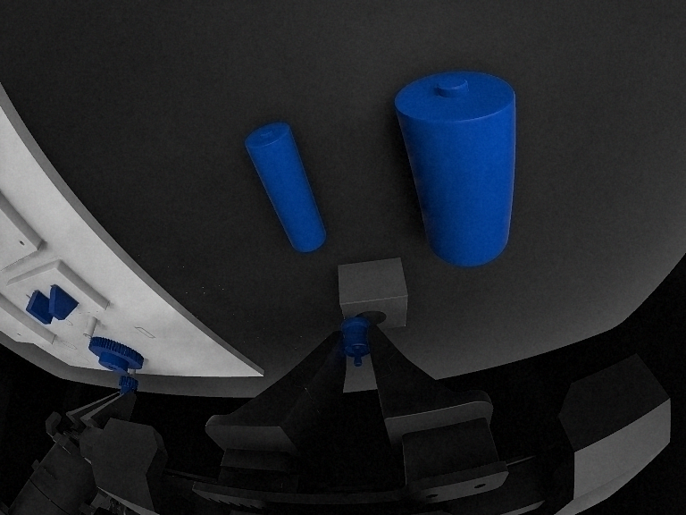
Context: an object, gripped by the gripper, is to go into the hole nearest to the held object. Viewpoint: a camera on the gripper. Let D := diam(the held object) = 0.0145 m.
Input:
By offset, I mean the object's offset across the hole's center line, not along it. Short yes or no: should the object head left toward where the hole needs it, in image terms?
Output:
No
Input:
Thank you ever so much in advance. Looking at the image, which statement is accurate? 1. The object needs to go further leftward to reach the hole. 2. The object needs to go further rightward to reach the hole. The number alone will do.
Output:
2
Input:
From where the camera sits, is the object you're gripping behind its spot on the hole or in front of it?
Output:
In front
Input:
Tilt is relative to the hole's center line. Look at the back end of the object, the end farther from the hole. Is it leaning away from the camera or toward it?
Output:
Toward it
